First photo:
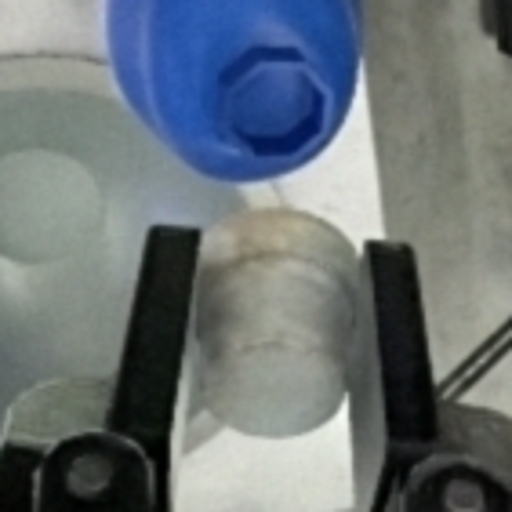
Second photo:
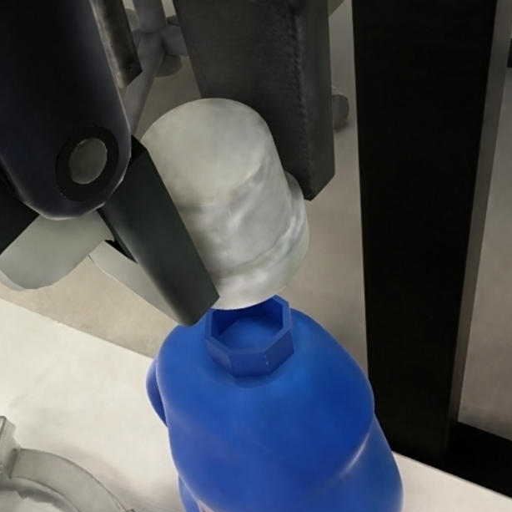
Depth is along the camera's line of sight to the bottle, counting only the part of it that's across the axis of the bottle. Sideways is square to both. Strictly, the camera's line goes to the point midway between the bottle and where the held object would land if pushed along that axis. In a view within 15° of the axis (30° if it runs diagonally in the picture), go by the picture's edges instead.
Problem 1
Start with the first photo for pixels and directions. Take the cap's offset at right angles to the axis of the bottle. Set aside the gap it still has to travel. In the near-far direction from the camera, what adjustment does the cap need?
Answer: Move it nearer the camera.
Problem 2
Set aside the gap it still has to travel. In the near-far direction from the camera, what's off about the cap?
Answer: It's too far from the camera.
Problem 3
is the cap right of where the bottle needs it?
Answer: no
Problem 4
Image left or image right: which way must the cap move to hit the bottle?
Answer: Image right
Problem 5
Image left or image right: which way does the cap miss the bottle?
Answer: Image left
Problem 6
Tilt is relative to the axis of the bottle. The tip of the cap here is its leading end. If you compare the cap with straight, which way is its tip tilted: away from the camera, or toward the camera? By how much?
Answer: Toward the camera, 3 degrees
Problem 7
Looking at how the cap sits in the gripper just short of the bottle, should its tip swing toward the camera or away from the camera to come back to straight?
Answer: Its tip should swing 3° away from the camera.
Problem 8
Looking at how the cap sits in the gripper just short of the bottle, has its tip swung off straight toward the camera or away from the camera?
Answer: Its tip has swung 3° toward the camera.
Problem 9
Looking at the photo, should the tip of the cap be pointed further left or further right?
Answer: It should be pointed further left.
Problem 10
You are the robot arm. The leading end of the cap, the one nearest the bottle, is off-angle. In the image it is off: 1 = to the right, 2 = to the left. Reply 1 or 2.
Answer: 1
